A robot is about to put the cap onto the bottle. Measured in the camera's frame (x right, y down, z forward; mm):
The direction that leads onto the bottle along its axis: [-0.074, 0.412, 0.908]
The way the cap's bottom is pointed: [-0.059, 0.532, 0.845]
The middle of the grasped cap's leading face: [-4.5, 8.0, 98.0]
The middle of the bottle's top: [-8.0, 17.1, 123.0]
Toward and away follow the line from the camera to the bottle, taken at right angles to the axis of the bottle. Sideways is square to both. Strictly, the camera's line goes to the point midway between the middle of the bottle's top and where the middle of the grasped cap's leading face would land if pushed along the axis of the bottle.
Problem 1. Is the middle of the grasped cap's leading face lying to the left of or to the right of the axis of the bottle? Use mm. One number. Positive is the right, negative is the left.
2

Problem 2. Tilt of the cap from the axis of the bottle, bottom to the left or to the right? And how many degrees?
Right, 1°

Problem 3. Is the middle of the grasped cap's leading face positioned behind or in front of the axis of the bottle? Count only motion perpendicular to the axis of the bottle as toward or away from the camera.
In front

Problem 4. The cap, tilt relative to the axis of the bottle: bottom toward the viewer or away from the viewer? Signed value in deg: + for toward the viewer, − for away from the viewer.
8
